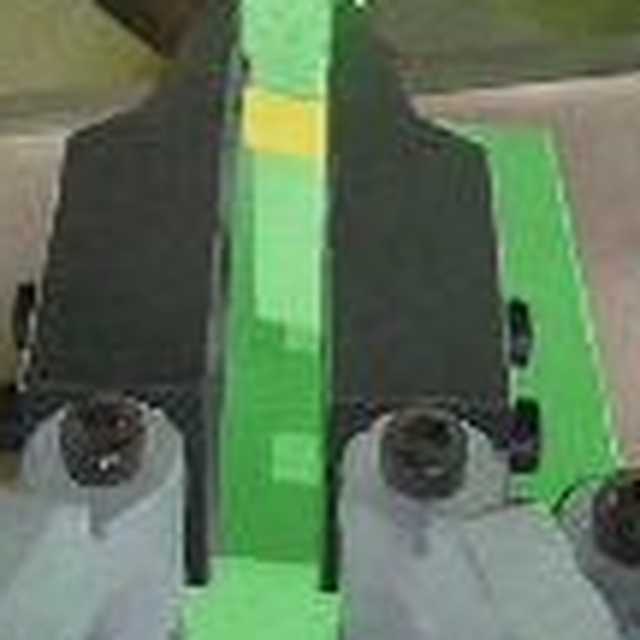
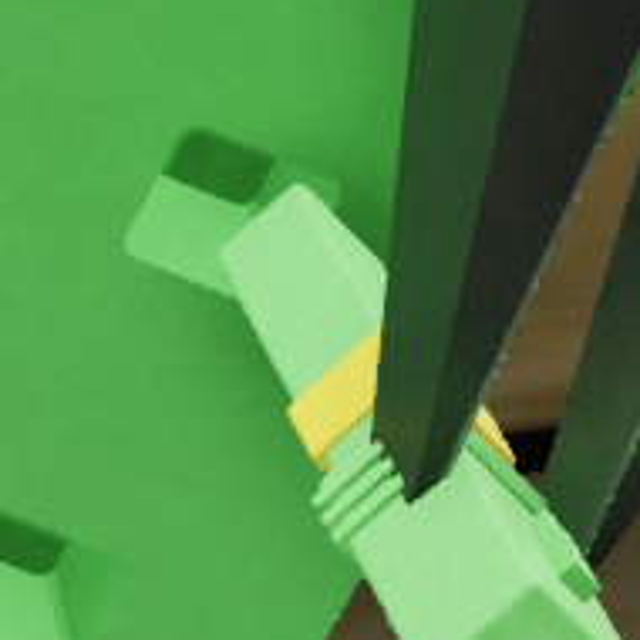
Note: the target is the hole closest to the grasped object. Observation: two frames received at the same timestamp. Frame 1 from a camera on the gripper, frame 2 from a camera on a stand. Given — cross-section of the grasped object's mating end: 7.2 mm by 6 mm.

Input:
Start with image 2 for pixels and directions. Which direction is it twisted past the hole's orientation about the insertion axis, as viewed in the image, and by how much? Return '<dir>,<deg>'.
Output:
clockwise,23
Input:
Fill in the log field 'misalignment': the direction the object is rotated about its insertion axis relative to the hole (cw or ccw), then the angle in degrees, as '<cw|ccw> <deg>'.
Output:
cw 23
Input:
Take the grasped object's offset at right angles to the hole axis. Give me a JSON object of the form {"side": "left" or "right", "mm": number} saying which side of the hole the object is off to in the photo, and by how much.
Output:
{"side": "right", "mm": 3}
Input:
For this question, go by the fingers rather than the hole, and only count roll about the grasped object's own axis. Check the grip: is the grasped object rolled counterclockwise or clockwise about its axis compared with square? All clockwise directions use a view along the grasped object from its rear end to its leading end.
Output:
clockwise
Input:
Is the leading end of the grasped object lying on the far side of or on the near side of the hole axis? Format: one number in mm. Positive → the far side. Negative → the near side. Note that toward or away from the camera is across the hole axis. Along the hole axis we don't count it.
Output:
+2
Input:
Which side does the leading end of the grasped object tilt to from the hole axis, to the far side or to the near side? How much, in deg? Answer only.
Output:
1° to the far side
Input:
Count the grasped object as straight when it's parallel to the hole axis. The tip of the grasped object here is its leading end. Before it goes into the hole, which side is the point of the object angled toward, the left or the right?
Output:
It's angled toward the left.
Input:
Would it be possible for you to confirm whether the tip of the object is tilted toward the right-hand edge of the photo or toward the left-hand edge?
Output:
It is tilted toward the left-hand edge.
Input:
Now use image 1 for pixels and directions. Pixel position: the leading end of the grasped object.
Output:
x=299, y=311
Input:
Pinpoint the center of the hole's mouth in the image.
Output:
x=331, y=335
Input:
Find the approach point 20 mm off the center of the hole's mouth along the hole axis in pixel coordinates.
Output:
x=347, y=147
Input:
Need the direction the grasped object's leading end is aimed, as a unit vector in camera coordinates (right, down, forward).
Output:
[0.01, 0.93, 0.35]
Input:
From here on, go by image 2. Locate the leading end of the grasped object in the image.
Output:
x=297, y=259
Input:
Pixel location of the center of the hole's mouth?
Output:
x=232, y=218
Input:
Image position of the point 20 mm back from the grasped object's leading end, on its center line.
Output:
x=388, y=422
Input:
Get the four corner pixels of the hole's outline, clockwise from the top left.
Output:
x=187, y=121, x=347, y=186, x=277, y=315, x=118, y=250
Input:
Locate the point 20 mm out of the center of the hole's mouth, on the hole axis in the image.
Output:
x=280, y=396
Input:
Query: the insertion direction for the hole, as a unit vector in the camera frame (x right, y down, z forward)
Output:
[-0.06, -0.43, 0.90]
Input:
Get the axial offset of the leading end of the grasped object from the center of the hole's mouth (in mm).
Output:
2
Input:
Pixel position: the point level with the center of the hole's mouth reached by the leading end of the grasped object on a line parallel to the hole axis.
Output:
x=291, y=238
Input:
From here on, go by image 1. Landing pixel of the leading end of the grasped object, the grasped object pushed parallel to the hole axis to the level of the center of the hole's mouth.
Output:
x=298, y=333
